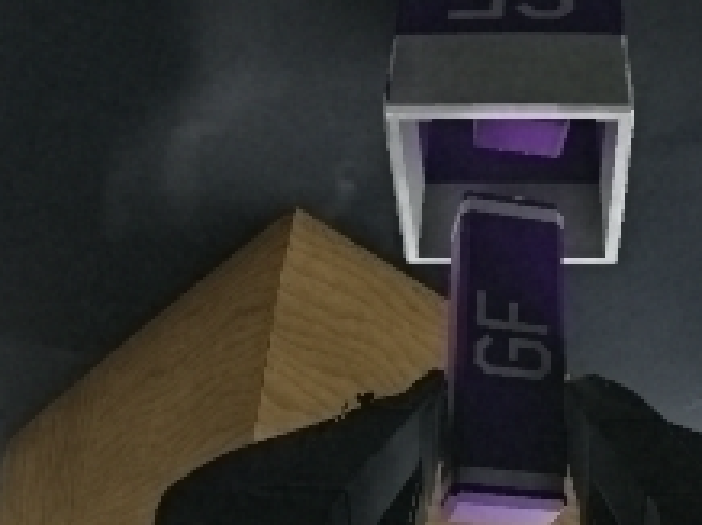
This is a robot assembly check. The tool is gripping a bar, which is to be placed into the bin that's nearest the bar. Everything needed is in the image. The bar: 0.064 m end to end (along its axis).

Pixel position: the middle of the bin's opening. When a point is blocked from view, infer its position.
[509, 193]
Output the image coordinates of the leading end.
[506, 211]
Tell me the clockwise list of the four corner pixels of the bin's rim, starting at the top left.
[397, 119], [619, 119], [605, 258], [416, 257]
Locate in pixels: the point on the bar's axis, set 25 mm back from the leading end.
[505, 318]
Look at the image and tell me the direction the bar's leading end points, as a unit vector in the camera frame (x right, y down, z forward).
[0.02, -0.87, 0.50]
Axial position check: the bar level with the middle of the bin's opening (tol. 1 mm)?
No
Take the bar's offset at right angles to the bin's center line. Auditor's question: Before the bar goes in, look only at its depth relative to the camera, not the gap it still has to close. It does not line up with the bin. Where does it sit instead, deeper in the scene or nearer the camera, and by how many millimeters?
Nearer the camera, 8 mm
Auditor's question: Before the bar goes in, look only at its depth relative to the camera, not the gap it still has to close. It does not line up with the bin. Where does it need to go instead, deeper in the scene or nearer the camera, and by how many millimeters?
Deeper in the scene, 8 mm
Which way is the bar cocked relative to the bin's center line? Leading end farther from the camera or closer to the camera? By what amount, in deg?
5 degrees closer
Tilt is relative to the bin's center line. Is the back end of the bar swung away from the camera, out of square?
Yes
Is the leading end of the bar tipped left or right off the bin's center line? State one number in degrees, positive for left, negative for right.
0
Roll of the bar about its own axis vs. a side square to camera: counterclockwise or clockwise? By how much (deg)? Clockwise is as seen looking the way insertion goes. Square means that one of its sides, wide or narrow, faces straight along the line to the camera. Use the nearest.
13 degrees clockwise
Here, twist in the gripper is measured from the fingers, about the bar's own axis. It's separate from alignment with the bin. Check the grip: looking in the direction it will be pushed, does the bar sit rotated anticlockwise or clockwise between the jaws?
It sits rotated clockwise between the jaws.
